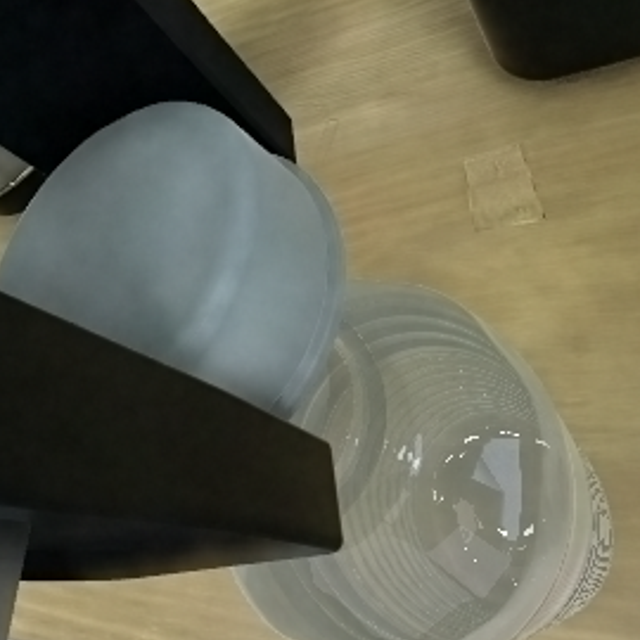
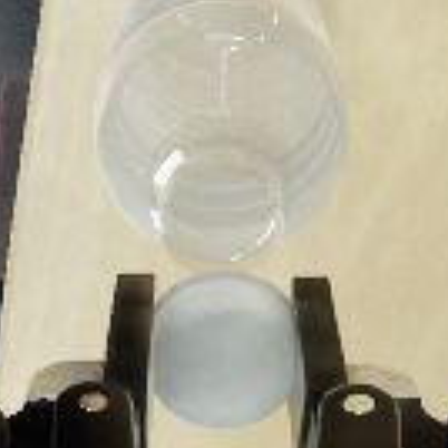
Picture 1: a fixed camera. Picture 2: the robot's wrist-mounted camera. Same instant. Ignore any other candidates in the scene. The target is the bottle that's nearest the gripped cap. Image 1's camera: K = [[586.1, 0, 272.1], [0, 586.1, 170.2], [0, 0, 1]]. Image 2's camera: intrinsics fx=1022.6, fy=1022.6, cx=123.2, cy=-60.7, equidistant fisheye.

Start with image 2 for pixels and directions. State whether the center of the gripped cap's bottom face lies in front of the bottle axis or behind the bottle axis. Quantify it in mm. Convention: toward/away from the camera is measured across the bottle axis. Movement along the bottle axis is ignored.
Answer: Behind, 10.9 mm
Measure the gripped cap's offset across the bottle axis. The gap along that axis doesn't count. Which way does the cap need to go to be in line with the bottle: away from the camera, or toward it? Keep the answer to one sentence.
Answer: It needs to go toward the camera.
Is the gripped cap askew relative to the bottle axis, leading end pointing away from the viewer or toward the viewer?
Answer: Away
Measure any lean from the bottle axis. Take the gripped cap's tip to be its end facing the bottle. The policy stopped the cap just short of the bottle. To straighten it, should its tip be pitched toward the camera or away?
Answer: Its tip should be pitched toward the camera.
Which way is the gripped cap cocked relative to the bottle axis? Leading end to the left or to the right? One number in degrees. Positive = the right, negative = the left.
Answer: -1
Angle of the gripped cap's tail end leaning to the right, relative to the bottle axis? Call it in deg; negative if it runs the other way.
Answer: 1
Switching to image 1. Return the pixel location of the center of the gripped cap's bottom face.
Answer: (200, 297)
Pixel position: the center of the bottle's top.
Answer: (264, 404)
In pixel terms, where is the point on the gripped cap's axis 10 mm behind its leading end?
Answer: (121, 254)
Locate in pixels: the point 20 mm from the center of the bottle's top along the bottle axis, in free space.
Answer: (174, 366)
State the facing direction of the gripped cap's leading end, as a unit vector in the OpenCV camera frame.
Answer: [0.53, 0.49, 0.69]
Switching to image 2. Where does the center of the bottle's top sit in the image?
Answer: (221, 210)
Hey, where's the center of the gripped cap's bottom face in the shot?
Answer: (223, 337)
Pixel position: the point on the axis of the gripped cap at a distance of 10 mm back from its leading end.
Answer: (223, 365)
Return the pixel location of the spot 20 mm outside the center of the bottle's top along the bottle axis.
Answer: (220, 258)
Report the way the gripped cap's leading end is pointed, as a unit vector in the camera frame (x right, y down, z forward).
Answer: [0.08, -0.16, 0.98]
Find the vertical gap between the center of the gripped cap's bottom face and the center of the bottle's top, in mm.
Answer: 31.0 mm
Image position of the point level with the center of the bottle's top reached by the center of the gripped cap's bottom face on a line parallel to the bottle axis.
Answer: (223, 254)
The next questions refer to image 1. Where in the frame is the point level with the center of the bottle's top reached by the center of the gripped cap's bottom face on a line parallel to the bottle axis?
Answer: (337, 380)
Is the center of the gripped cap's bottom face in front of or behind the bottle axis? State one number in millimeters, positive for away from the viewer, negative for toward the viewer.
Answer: -8.5
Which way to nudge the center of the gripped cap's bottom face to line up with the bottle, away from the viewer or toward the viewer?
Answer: Away
